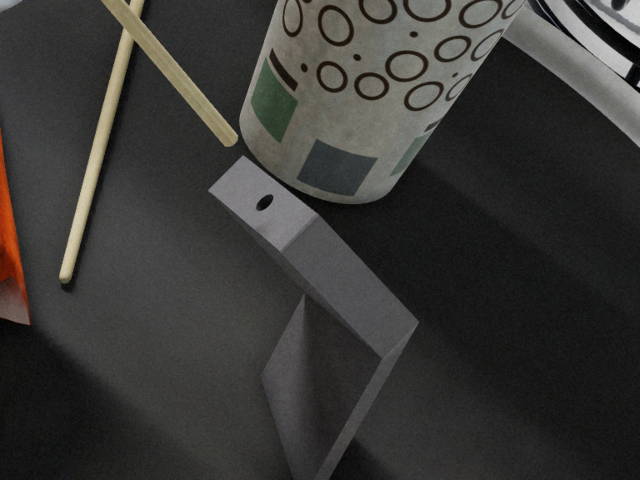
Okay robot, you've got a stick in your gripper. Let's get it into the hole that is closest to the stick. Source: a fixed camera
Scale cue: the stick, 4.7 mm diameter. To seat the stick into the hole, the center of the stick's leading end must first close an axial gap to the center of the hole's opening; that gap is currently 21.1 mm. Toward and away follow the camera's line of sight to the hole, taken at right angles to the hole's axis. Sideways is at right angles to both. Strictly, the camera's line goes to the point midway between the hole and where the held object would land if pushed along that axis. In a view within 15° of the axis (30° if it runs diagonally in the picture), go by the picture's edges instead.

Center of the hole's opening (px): [264, 202]
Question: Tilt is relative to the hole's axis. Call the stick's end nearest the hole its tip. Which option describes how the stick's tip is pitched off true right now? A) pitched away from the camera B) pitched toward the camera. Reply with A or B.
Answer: A
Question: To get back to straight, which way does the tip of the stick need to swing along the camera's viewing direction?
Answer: Toward the camera
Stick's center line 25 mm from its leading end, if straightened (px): [175, 82]
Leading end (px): [232, 141]
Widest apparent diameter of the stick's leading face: 17 px
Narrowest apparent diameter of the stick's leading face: 8 px
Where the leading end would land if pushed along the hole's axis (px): [277, 190]
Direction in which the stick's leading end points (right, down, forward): [0.55, 0.65, 0.53]
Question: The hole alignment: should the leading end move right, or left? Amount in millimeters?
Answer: 5.1 mm left
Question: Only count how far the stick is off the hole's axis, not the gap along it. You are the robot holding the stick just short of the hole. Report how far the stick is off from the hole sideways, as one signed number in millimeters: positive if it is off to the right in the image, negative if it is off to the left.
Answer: +5.1 mm
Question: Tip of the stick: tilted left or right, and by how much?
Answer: Left by 3°
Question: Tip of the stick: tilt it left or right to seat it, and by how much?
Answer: Right by 3°
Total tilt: 4 degrees
